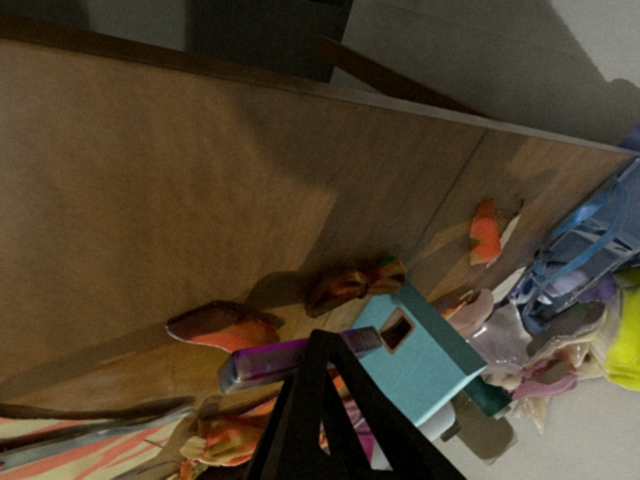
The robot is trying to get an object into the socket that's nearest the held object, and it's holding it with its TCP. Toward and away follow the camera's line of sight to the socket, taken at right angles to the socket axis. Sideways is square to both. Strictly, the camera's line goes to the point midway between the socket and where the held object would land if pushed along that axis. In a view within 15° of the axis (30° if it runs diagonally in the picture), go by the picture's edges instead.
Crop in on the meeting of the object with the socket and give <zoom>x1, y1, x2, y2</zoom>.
<zoom>240, 210, 500, 470</zoom>
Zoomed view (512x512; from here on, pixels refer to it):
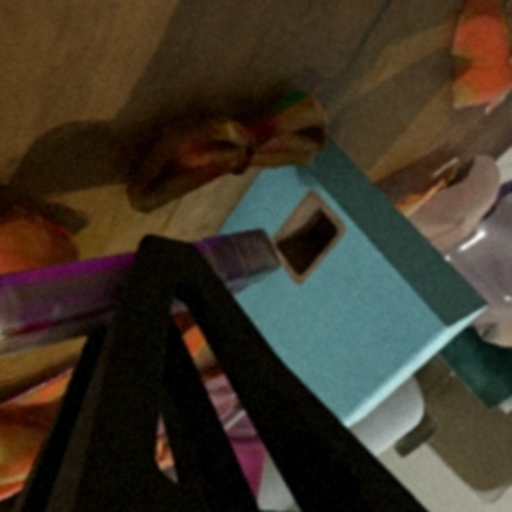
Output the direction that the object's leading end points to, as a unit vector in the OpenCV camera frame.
[0.78, 0.06, 0.62]
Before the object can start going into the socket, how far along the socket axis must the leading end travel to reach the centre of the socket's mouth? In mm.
29.7 mm
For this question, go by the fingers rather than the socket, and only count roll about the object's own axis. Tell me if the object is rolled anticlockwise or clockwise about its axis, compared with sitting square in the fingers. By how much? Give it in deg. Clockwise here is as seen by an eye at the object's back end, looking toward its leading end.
Clockwise, 11.0°
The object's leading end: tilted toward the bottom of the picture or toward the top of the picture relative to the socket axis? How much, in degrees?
Down, 2.1°
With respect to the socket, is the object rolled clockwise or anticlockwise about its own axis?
Clockwise
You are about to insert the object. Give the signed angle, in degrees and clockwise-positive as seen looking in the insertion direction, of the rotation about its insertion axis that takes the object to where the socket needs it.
-12.8°
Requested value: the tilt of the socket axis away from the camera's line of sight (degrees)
38.1°
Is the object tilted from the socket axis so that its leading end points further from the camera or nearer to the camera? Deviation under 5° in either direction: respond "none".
none
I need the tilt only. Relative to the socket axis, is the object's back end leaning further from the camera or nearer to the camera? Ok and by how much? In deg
Further, 1.0°
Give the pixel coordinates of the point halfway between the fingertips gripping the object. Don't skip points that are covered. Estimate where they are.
(151, 266)
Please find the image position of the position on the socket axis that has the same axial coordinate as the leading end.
(243, 253)
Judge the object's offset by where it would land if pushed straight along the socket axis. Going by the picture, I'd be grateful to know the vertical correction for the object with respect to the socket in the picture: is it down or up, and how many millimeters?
Up, 2.8 mm
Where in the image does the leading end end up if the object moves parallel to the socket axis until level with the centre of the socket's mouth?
(314, 244)
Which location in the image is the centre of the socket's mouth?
(305, 237)
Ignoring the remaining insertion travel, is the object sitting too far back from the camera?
No.
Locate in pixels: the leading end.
(252, 261)
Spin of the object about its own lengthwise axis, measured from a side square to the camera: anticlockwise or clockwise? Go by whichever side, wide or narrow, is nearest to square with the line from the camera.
Anticlockwise
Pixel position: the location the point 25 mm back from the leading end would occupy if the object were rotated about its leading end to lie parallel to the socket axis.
(188, 279)
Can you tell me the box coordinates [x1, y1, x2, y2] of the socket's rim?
[273, 196, 340, 278]
